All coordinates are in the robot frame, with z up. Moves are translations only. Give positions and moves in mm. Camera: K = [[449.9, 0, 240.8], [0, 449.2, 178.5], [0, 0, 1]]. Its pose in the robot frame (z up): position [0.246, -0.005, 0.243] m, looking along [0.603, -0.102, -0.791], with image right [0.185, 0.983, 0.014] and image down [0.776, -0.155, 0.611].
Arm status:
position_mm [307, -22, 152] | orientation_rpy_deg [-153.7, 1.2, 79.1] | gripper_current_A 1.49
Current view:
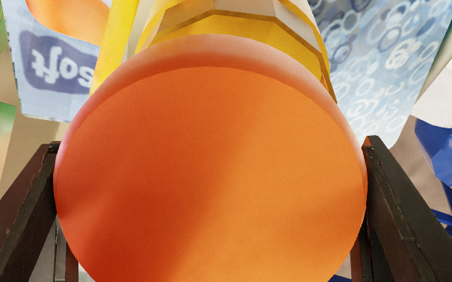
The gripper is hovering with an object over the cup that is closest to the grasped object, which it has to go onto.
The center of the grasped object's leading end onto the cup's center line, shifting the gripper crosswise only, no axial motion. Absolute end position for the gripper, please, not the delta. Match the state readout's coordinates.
[305, -17, 152]
